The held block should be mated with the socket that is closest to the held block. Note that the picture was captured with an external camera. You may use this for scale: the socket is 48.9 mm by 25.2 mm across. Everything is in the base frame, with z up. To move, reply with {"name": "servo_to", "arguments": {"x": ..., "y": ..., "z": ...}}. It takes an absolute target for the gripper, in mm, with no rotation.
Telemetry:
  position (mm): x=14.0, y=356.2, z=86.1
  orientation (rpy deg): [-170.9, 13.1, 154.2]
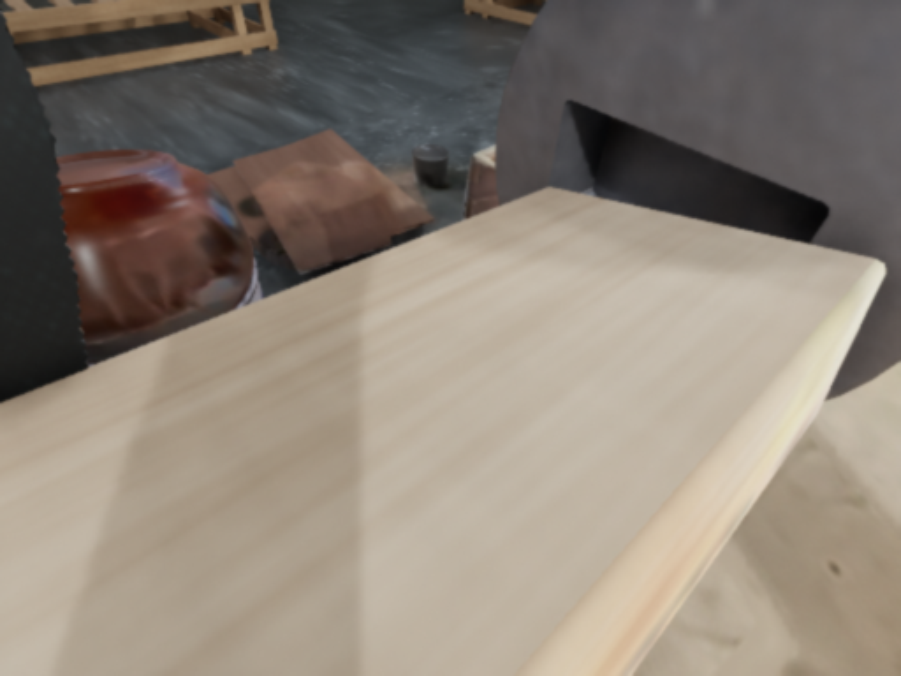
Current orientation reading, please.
[-170.9, 13.1, 154.2]
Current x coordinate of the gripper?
14.0
